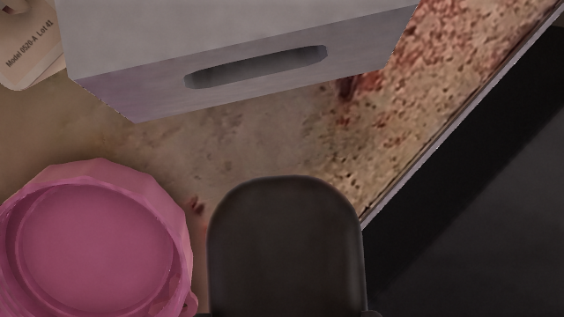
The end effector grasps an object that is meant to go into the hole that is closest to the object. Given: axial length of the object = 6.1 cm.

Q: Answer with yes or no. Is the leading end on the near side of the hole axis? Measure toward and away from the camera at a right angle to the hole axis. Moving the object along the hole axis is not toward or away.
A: yes

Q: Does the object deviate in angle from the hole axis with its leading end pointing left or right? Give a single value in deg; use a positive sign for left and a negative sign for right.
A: -9.2

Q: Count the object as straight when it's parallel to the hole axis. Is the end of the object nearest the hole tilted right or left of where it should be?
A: right
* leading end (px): (280, 176)
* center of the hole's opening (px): (255, 67)
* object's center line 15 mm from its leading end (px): (284, 257)
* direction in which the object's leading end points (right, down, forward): [-0.06, -0.99, 0.12]
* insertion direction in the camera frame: [-0.22, -0.97, 0.13]
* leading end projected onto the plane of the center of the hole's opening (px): (252, 53)
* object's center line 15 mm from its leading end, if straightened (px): (297, 255)
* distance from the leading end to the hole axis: 9.6 mm
